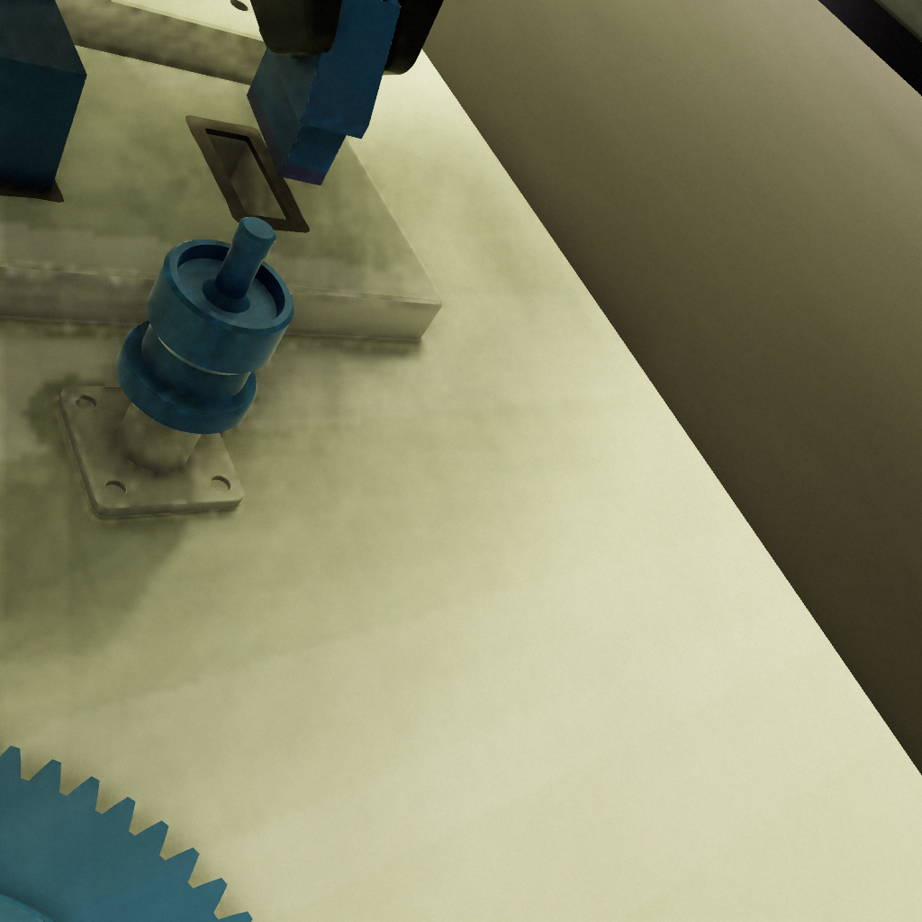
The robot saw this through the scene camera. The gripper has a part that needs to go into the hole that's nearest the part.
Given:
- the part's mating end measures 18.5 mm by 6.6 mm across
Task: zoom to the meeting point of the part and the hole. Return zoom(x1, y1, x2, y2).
zoom(120, 0, 520, 400)
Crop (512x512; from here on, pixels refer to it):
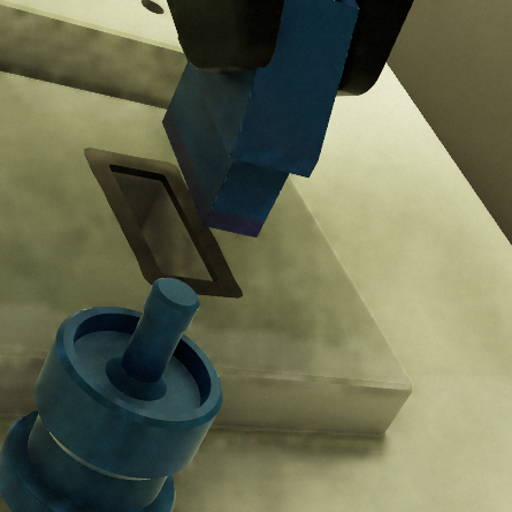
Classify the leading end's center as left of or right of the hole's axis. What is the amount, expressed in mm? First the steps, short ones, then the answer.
Leading end at [208, 178], hole at [163, 222]
Gap along the axis ≈ 7.2 mm
Pushed straight in, it lands at [184, 229]
Its miss has a component of 22.7 px right
Scale that way ≈ 9.06 px/mm
Offset = 22.7 / 9.06 = 2.5 mm
=> right, 2.5 mm
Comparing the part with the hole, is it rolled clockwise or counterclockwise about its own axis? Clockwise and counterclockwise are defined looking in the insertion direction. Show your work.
Across its leading end, its midline runs from [181, 172] to [234, 185]
Matched to the hole, that would run from [182, 173] to [233, 183]
So it's rolled about 5° clockwise
=> clockwise
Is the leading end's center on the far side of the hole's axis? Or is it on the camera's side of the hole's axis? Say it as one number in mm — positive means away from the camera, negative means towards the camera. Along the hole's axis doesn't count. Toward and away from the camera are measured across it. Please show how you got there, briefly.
Leading end at [208, 178], hole at [163, 222]
Gap along the axis ≈ 7.2 mm
Pushed straight in, it lands at [184, 229]
Its miss has a component of 3.4 px away from the camera
Scale that way ≈ 4.41 px/mm
Offset = 3.4 / 4.41 = 0.8 mm
=> 0.8
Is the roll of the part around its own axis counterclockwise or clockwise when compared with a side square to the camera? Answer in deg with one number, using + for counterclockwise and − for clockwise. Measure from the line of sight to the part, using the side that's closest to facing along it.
29
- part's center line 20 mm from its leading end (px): [282, 21]
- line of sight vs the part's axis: 61°
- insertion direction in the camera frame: [-0.49, 0.63, 0.61]
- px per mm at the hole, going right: 9.1
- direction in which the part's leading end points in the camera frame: [-0.49, 0.62, 0.62]
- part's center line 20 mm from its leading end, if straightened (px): [282, 19]
